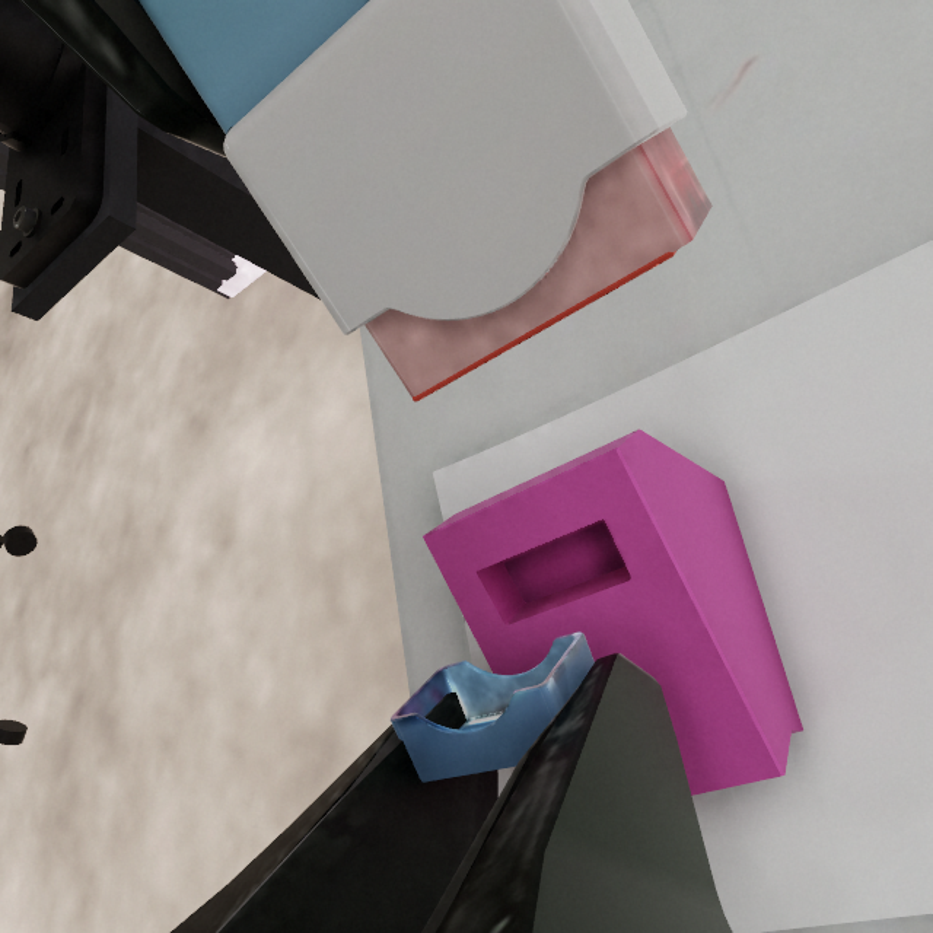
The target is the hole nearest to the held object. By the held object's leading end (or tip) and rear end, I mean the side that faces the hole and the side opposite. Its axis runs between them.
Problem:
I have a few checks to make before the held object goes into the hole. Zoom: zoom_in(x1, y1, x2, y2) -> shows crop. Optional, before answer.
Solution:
zoom_in(430, 410, 770, 750)
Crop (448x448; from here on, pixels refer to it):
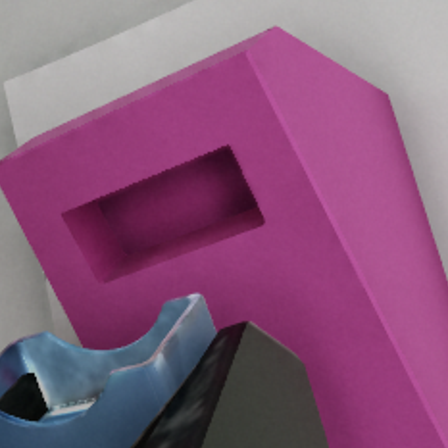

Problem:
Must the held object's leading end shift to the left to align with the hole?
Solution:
Yes

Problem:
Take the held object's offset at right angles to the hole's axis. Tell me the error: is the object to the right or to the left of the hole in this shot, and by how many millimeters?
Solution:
To the right, 3.4 millimeters

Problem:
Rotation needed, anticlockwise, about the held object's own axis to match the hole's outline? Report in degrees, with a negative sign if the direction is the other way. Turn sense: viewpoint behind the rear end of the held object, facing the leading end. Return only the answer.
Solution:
+4

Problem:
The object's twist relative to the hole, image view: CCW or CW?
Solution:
CW

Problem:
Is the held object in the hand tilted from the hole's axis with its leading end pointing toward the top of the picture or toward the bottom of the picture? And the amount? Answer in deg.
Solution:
0°

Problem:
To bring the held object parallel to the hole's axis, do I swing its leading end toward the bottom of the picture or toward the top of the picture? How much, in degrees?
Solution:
0°

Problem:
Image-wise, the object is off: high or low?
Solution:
Low

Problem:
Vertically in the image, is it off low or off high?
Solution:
Low

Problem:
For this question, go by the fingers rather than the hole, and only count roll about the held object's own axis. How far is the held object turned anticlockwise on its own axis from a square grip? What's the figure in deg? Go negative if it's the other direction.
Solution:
0

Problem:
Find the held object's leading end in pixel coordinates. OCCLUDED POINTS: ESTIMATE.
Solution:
(122, 355)

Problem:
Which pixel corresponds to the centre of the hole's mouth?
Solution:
(160, 218)

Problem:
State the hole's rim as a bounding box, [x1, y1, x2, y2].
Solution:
[60, 144, 269, 285]

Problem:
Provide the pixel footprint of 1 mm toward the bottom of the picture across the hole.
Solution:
7.7

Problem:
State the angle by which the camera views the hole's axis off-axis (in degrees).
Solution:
29

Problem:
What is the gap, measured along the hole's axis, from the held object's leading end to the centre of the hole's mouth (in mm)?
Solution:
21.4
